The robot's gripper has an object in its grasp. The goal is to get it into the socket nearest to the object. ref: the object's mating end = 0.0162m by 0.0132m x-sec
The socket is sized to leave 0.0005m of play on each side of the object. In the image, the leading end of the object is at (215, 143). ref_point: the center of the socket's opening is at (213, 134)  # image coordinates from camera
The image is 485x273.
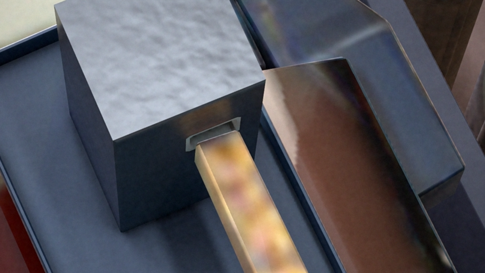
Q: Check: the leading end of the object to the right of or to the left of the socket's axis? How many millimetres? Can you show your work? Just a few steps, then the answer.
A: Leading end at (215, 143), socket at (213, 134)
Gap along the axis ≈ 3.4 mm
Pushed straight in, it lands at (211, 134)
Its miss has a component of 1.7 px left
Scale that way ≈ 2.99 px/mm
Offset = 1.7 / 2.99 = 0.6 mm
Answer: Left, 0.6 mm
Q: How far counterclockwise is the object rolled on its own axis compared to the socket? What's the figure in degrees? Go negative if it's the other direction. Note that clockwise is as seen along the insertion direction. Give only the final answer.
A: -5
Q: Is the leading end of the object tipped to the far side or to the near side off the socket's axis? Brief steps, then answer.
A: Leading end at (215, 143)
30 mm back along its center line: (250, 219)
If it were straight, that would be at (251, 223)
The difference has a component of 3.0 px to the near side
At about 0.69 px/mm, that's 3.0 / 0.69 = 4.3 mm
Its tail end leans asin(4.3 / 30) = 8° that way, so its leading end points to the far side
Answer: Far side
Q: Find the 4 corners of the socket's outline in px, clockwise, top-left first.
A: (189, 137), (237, 118), (235, 131), (189, 150)
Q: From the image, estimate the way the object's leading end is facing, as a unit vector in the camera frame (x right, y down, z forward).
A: [-0.39, -0.83, 0.40]
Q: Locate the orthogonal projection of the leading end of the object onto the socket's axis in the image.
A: (217, 143)
